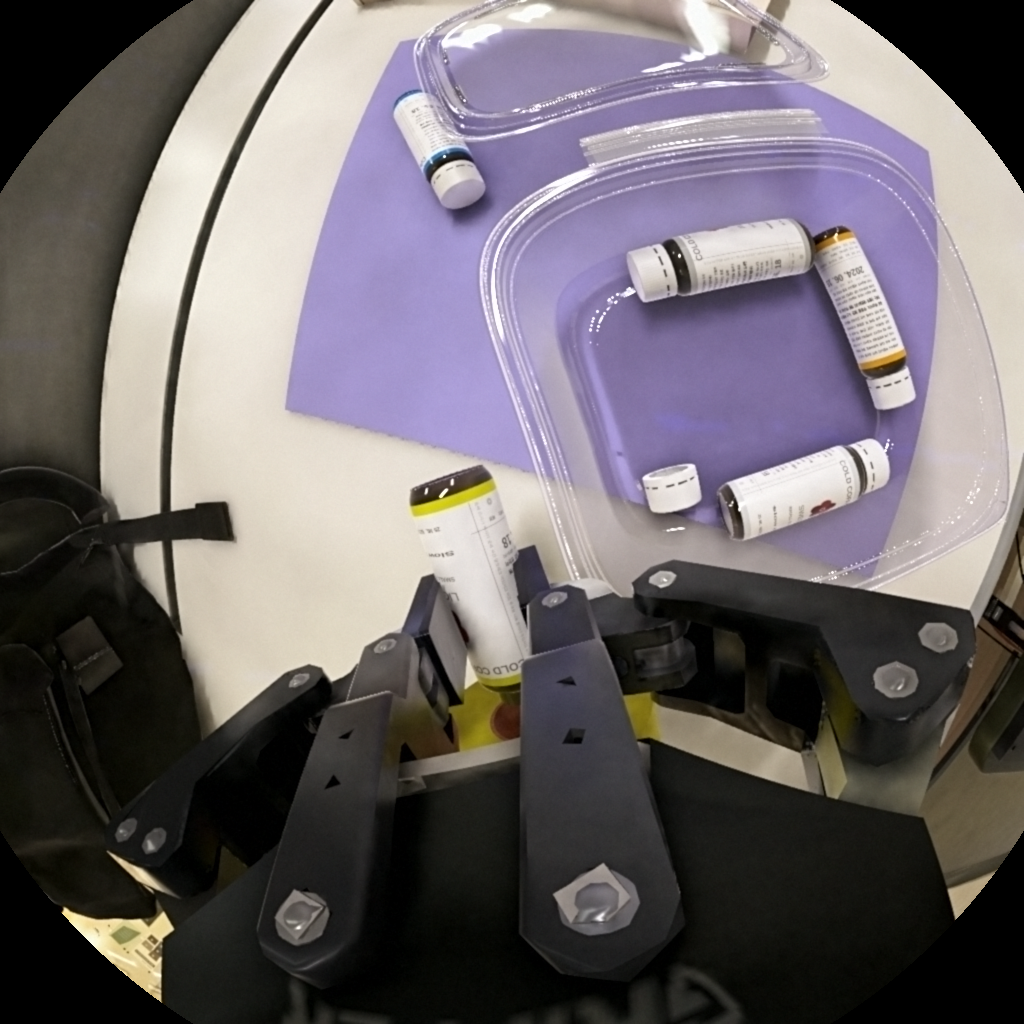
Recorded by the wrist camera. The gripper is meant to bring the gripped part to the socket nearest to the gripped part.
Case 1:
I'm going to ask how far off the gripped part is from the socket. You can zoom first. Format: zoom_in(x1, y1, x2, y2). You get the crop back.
zoom_in(260, 390, 660, 790)
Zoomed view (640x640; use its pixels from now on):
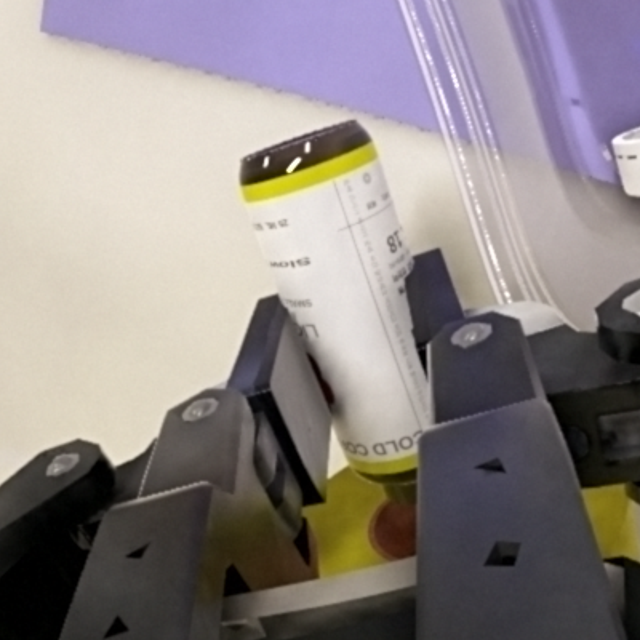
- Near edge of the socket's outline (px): (459, 554)
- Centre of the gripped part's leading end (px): (421, 478)
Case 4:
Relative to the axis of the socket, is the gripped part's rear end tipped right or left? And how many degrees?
0.7 degrees left
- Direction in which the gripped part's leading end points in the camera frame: [0.30, 0.94, 0.18]
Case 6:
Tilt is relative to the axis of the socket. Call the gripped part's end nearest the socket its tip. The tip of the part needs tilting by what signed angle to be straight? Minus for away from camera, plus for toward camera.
+1.6°
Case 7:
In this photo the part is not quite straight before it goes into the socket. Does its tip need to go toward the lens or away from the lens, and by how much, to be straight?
Toward the lens, 1.6°
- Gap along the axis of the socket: 10.0 mm
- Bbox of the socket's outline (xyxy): [373, 470, 514, 561]
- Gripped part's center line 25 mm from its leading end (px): (381, 373)
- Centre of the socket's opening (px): (443, 512)
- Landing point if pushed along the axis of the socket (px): (435, 516)
